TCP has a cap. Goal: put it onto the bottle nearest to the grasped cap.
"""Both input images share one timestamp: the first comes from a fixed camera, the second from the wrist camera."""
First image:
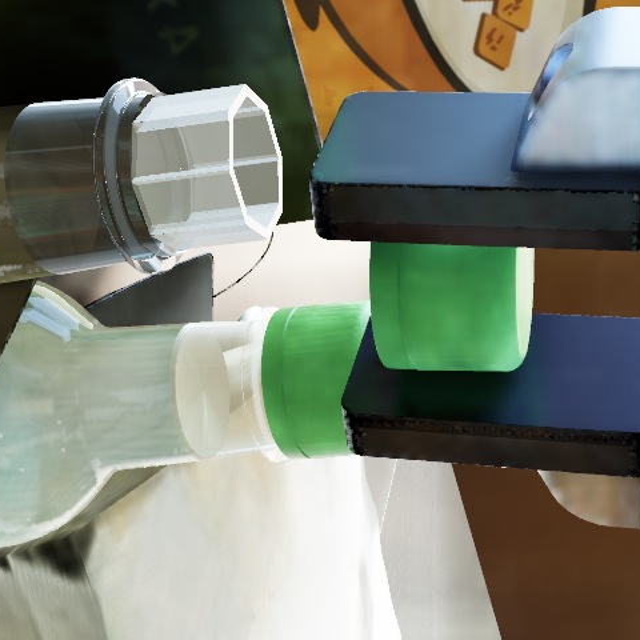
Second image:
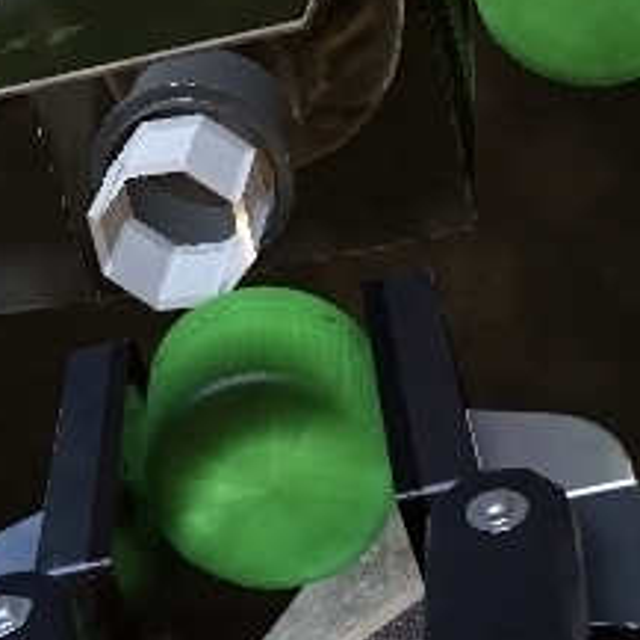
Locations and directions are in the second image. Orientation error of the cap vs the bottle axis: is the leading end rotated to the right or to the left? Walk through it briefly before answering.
Leading end at [267, 391]
10 mm back along its center line: [269, 446]
If it were straight, that would be at [255, 447]
The difference has a component of 12.9 px to the right
At about 9.91 px/mm, that's 12.9 / 9.91 = 1.3 mm
Its rear end leans asin(1.3 / 10) = 7° that way, so its leading end points to the left
=> left

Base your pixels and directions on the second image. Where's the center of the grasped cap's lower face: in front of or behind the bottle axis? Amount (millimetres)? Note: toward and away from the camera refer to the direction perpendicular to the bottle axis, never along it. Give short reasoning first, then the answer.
The second image: leading end at [267, 391], bottle at [170, 236]
The first image: leading end at [390, 266], bottle at [257, 162]
Let g be the gap along the axis, d the offset away from the second image's camera, and s the offset to the right in the second image
s ≈ 15.3 mm
In the second image it looks 11.7 mm out along the axis: 0.51 g + 0.86 d - 0.07 s = 11.7
In the first image it looks 14.7 mm out along the axis: 0.94 g - 0.35 d - 0.01 s = 14.7
Solving: g = 17.5 mm, d = 4.5 mm
=> 4.5 mm behind

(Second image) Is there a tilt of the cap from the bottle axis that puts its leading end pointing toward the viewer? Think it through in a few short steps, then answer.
If it were straight, the cap would be seen about 35° from end-on
It's seen about 33° from end-on
Its rear end leans 35 - 33 = 2° toward the viewer, so its leading end points away from the viewer
=> no
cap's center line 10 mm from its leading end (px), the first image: [469, 267]
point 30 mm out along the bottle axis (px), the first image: [479, 132]
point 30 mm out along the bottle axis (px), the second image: [117, 378]
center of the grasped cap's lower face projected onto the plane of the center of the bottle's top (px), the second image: [285, 306]
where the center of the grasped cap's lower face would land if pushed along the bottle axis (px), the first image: [260, 280]

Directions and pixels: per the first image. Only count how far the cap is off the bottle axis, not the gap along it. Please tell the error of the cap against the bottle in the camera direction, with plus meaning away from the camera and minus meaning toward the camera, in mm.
-4.3 mm
